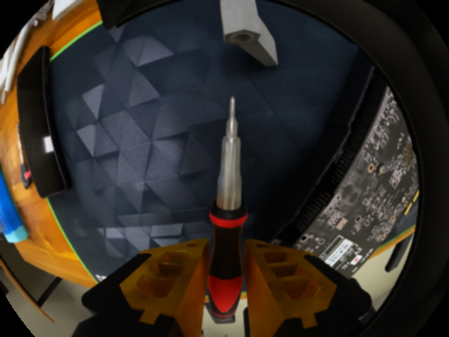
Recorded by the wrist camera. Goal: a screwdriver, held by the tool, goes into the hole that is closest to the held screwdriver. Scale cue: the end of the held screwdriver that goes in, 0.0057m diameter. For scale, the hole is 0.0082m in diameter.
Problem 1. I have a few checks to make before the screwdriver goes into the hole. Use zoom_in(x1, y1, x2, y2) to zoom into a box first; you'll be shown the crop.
zoom_in(120, 0, 340, 220)
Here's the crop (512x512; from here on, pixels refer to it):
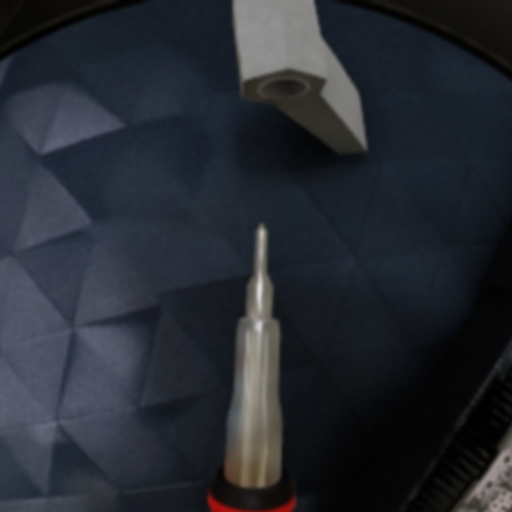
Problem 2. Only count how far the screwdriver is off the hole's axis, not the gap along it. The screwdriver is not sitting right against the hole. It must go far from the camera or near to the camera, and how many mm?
Far from the camera, by 7 mm.
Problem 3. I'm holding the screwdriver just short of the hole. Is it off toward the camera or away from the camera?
It's off toward the camera.
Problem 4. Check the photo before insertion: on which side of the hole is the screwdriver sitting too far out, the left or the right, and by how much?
The left, 6 mm
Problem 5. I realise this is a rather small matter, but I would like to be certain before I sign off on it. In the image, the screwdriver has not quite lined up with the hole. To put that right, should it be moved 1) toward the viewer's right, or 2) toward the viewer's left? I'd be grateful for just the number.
1
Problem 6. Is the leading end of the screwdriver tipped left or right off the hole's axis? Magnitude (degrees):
Right, 6.8°
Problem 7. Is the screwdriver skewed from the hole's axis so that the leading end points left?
No
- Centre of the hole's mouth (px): (283, 88)
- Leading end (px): (261, 222)
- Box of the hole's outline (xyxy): [260, 79, 306, 97]
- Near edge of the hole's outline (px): (283, 79)
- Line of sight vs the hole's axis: 64.4°
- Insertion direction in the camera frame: [-0.09, -0.95, -0.28]
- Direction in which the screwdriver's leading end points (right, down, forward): [0.03, -0.96, -0.27]
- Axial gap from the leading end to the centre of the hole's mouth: 26 mm
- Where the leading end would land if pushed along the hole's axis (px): (246, 75)
